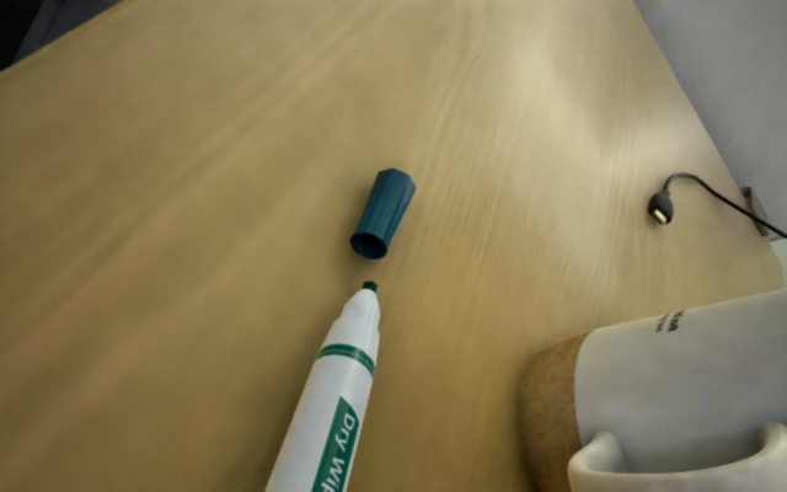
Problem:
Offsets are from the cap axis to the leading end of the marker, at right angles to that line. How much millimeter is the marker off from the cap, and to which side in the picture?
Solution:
5.4 mm to the right
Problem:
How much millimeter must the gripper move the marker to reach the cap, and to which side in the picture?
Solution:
5.4 mm to the left
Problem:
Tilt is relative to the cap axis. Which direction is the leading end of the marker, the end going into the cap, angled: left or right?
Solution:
left
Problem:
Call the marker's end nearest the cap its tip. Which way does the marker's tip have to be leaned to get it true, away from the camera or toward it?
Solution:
Toward
